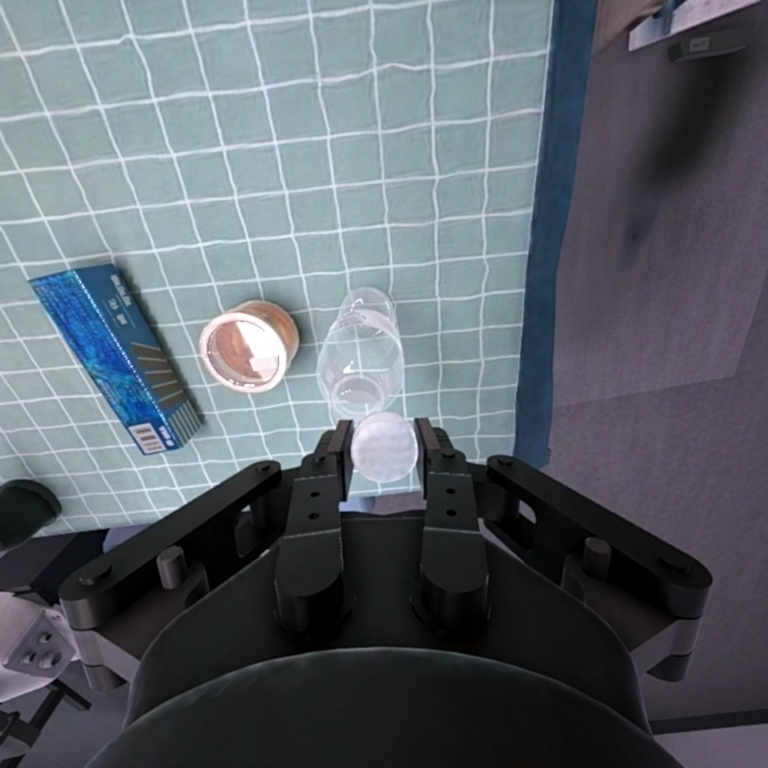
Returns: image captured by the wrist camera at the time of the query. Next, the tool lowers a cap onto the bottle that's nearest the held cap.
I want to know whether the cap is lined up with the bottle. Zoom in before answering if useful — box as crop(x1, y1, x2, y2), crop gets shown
crop(290, 350, 460, 520)
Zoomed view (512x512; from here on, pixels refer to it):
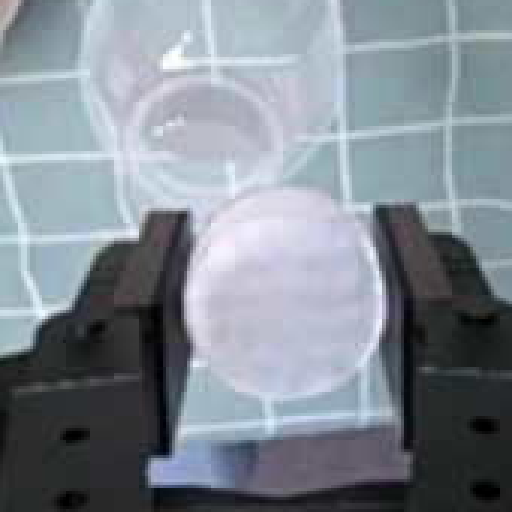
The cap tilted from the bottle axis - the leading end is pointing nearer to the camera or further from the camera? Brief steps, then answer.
If it were straight, the cap would be seen about 37° from end-on
It's seen about 24° from end-on
Its back end leans 37 - 24 = 13° nearer to the camera, so its leading end points further from the camera
Final answer: Further
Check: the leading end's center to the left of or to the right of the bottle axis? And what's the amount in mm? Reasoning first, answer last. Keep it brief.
Leading end at (283, 274), bottle at (200, 184)
Gap along the axis ≈ 22.4 mm
Pushed straight on, it lands at (281, 199)
Its miss has a component of 81.4 px to the right
Scale that way ≈ 5.55 px/mm
Offset = 81.4 / 5.55 = 14.7 mm
Final answer: 14.7 mm right
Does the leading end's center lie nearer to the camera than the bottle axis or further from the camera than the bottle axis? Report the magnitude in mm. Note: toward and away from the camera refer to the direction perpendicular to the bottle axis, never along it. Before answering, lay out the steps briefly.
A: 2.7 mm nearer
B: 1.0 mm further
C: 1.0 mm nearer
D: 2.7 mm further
Leading end at (283, 274), bottle at (200, 184)
Gap along the axis ≈ 22.4 mm
Pushed straight on, it lands at (281, 199)
Its miss has a component of 12.9 px further from the camera
Scale that way ≈ 4.73 px/mm
Offset = 12.9 / 4.73 = 2.7 mm
Final answer: D
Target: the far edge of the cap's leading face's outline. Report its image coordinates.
(278, 360)
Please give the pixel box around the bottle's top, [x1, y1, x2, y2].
[127, 119, 273, 244]
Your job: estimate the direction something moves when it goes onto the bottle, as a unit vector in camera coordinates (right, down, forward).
[-0.02, -0.45, 0.89]
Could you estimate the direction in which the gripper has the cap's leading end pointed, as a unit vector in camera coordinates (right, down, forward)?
[-0.01, -0.23, 0.97]
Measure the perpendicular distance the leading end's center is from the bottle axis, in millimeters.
14.9
